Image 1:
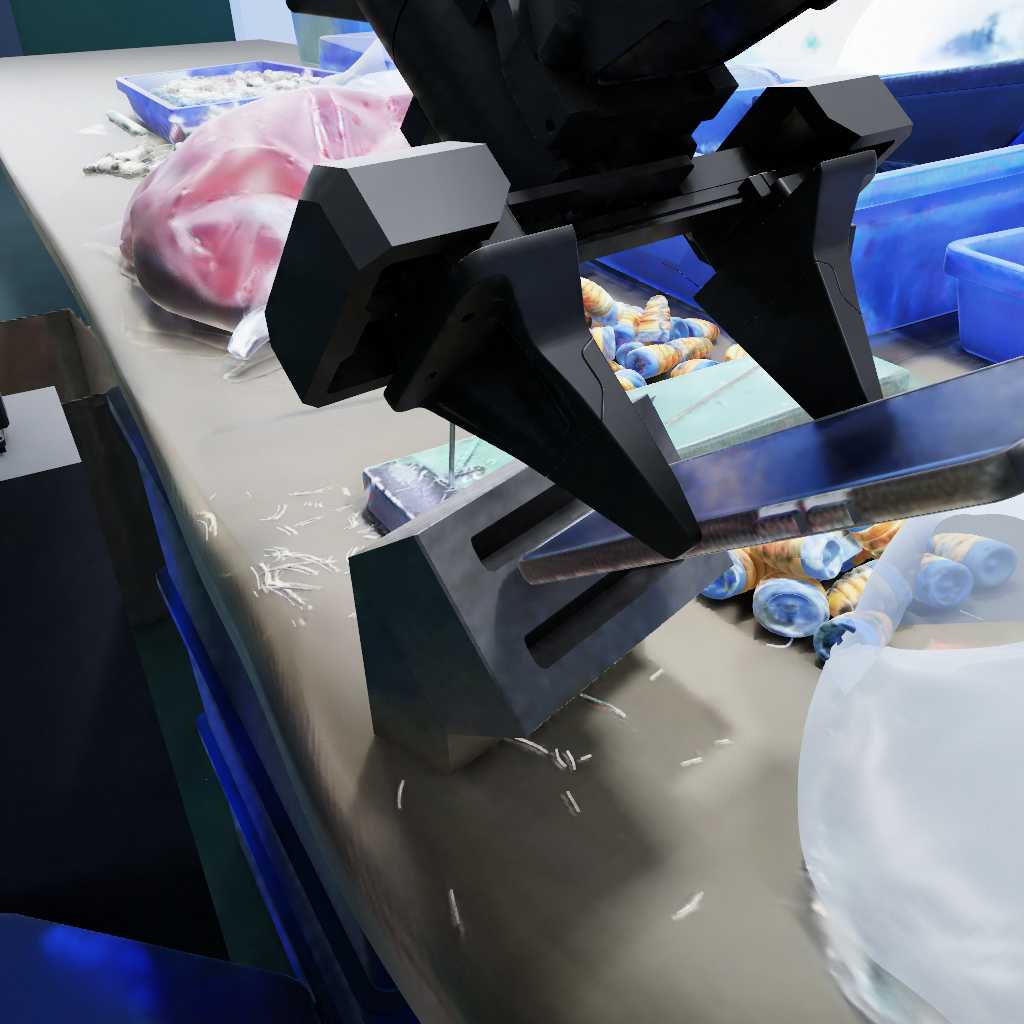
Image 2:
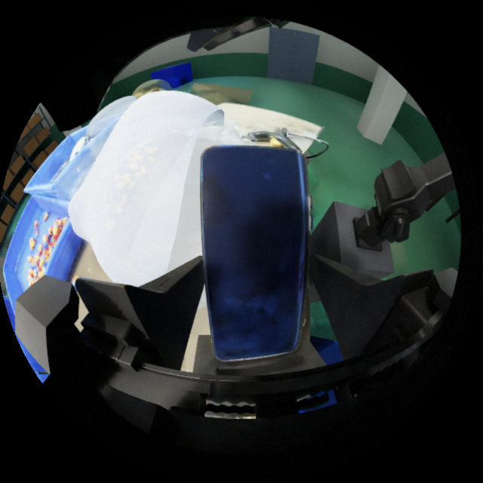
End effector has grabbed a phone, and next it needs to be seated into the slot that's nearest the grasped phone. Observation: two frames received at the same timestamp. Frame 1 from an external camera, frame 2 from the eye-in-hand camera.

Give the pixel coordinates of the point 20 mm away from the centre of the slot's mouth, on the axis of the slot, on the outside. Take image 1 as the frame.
[600, 490]
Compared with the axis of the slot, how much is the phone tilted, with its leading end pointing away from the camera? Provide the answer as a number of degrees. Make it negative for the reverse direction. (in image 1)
1
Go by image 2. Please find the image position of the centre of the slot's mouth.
[261, 368]
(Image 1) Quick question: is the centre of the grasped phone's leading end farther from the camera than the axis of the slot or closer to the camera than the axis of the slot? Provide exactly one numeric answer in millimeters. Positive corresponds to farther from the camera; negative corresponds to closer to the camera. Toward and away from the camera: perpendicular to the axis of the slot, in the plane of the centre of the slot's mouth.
4.1
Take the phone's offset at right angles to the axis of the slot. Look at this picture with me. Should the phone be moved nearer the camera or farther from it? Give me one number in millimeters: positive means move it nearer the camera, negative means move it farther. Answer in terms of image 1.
+4.1 mm
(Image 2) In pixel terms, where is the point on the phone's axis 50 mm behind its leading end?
[258, 306]
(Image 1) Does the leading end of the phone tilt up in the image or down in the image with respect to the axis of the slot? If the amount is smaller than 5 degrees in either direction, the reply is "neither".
neither
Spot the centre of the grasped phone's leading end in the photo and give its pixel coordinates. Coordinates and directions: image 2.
[257, 356]
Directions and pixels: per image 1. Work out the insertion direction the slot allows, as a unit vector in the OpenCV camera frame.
[-0.53, 0.17, 0.83]
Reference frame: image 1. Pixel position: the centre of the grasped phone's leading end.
[590, 525]
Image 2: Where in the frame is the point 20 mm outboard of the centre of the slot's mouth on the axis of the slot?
[262, 352]
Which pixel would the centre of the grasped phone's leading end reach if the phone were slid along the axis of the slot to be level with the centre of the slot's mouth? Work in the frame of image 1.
[580, 527]
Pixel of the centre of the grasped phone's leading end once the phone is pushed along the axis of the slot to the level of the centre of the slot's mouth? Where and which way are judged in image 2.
[257, 360]
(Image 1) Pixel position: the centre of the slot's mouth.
[562, 502]
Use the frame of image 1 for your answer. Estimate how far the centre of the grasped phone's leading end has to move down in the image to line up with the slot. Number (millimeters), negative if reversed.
-9.4
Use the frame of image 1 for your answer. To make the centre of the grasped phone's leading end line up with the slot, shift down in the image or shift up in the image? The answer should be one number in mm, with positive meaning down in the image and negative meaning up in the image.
-9.4
